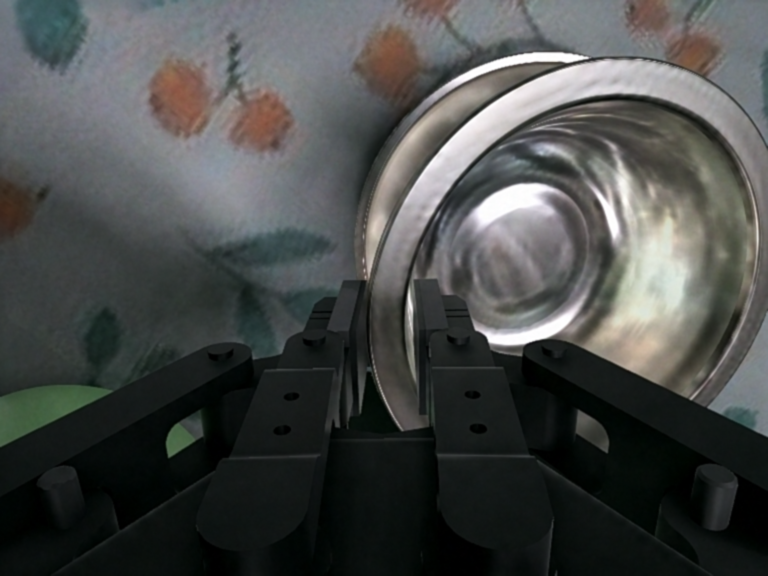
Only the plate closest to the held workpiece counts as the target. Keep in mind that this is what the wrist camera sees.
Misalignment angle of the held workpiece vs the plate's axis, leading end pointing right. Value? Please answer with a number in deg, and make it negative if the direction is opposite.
-8

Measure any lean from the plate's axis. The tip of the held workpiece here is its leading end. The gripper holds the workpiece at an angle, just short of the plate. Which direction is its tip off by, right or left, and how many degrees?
Left, 8 degrees

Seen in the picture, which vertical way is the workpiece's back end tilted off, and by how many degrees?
Down, 3°

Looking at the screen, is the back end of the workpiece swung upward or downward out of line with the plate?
downward

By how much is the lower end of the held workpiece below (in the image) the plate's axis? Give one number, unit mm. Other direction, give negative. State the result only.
1.6

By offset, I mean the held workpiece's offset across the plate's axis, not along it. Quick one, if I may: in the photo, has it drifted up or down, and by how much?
Down, 1.6 mm
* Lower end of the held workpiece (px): (519, 257)
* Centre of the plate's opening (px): (534, 246)
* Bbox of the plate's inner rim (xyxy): [365, 65, 696, 399]
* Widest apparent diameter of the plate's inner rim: 350 px
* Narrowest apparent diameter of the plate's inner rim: 314 px
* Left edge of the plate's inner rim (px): (364, 250)
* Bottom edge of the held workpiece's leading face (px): (510, 345)
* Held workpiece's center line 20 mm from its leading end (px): (547, 275)
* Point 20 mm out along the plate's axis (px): (555, 258)
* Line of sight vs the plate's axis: 25°
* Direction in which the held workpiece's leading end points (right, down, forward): [-0.25, -0.34, 0.91]
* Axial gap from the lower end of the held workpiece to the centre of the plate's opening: 11.3 mm
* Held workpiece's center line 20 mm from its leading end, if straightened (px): (539, 272)
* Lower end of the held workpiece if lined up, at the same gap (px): (546, 253)
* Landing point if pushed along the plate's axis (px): (509, 250)
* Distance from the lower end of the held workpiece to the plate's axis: 10.3 mm
